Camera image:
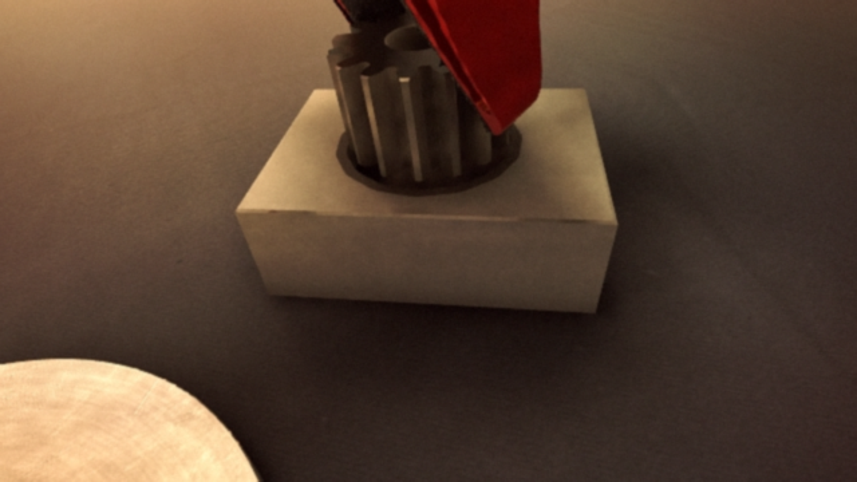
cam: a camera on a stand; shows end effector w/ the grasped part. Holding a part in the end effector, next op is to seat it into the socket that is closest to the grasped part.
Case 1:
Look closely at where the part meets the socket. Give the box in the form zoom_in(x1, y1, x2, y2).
zoom_in(250, 0, 590, 340)
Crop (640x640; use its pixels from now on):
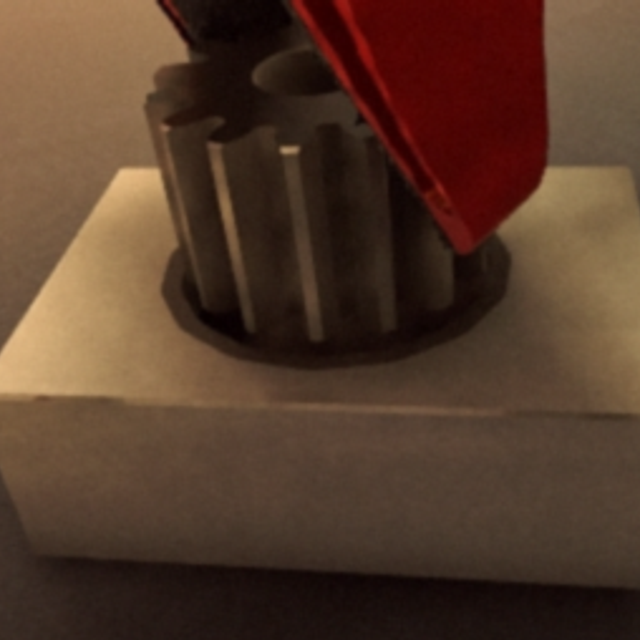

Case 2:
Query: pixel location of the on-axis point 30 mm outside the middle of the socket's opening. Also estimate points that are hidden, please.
(320, 48)

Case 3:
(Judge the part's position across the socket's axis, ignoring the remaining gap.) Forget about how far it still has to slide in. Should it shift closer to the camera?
No

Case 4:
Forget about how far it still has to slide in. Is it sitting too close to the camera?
Yes

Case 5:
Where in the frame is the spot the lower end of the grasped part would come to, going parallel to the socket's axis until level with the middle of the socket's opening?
(339, 271)

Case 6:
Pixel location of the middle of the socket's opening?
(335, 264)

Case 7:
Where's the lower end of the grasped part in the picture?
(338, 250)

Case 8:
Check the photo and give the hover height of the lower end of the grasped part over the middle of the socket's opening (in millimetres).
3 mm

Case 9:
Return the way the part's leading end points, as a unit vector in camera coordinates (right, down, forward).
[0.10, 0.72, 0.69]

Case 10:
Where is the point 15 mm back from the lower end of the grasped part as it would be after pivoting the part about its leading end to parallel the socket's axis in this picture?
(331, 146)

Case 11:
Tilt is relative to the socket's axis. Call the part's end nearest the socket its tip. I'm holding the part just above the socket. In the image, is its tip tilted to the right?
Yes

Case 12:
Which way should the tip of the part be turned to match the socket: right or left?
Left

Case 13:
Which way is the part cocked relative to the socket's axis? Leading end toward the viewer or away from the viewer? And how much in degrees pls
away, 1°

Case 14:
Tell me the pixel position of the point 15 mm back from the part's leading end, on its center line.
(326, 148)
